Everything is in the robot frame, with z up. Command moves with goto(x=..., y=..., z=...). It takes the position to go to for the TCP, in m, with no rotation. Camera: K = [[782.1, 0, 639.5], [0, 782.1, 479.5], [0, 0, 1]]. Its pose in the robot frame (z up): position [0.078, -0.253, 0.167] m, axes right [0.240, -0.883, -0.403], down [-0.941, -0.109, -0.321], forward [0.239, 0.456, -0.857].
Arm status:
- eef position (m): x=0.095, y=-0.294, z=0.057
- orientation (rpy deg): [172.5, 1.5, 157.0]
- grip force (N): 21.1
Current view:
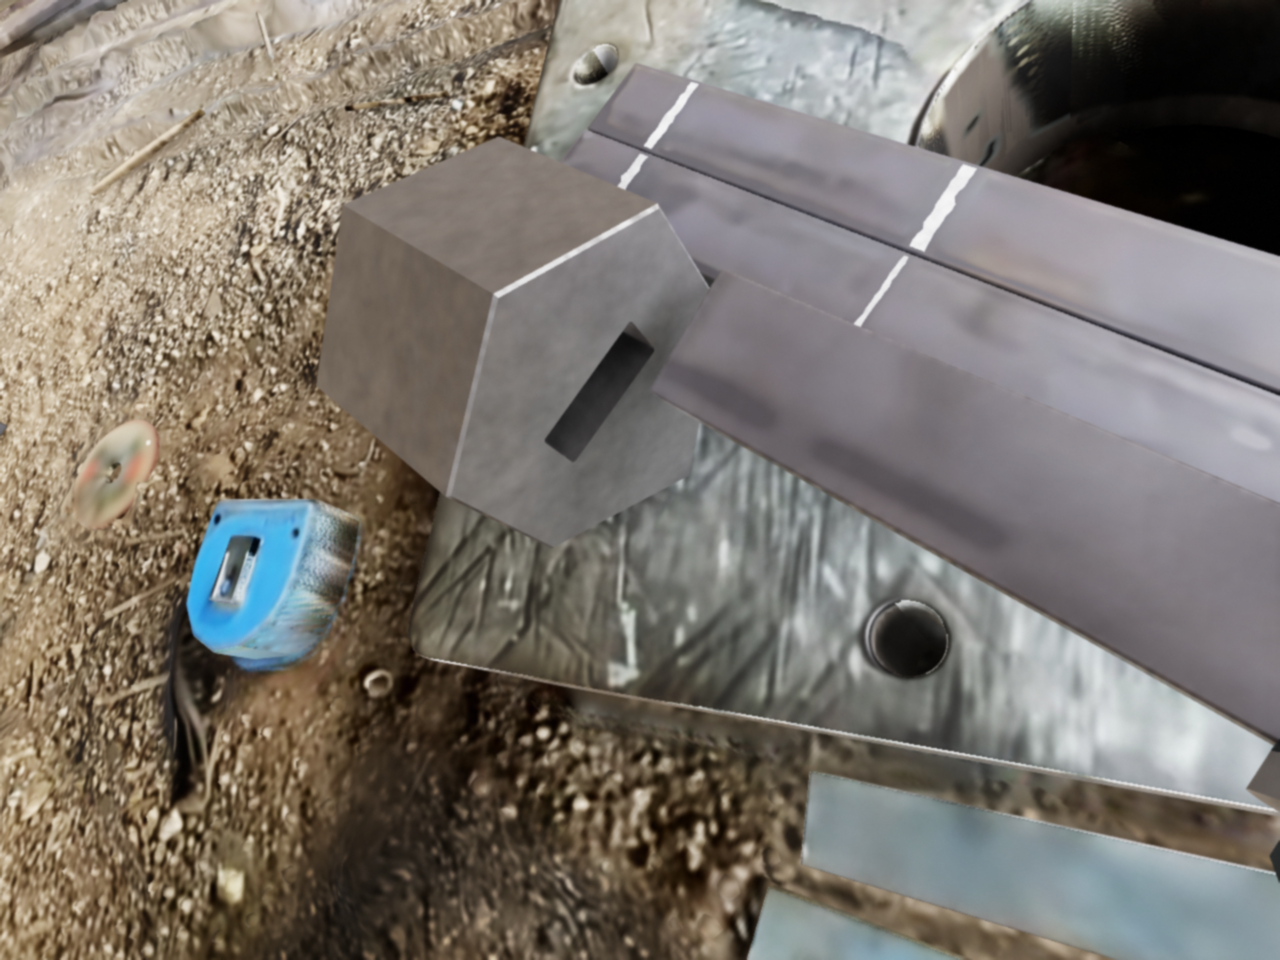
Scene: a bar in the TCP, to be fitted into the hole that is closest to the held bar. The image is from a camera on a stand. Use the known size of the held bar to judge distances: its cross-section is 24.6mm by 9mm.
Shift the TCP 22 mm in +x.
goto(x=0.117, y=-0.294, z=0.057)
